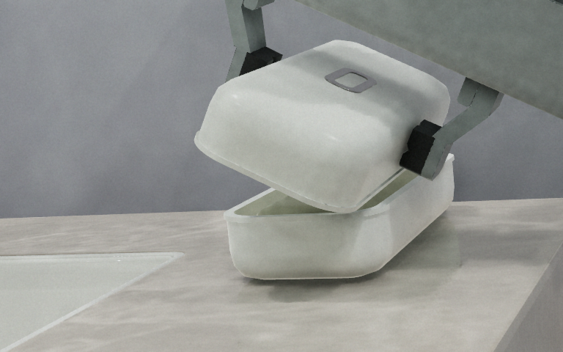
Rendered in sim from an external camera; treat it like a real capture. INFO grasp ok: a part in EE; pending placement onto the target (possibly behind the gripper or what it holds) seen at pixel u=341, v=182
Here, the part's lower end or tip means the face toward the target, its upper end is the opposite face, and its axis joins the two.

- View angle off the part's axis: 73 degrees
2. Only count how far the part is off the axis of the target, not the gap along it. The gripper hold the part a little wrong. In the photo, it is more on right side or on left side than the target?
Left side
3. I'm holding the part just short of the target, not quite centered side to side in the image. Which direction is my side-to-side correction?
Rightward.
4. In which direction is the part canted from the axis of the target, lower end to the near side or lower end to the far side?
Far side
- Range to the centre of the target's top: 55.3 cm
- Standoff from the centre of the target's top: 20 mm
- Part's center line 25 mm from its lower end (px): (349, 85)
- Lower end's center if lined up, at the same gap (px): (336, 135)
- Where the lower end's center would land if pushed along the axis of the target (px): (332, 189)
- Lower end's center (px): (327, 140)
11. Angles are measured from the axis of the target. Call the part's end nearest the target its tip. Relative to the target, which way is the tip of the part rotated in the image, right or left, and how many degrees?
Left, 25 degrees
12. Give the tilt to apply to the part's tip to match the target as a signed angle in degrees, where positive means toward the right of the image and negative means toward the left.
+25°
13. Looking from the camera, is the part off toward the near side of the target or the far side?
Near side
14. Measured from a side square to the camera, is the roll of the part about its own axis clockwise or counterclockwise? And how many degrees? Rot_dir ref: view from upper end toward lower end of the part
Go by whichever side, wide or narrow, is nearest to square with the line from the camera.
Clockwise, 13 degrees
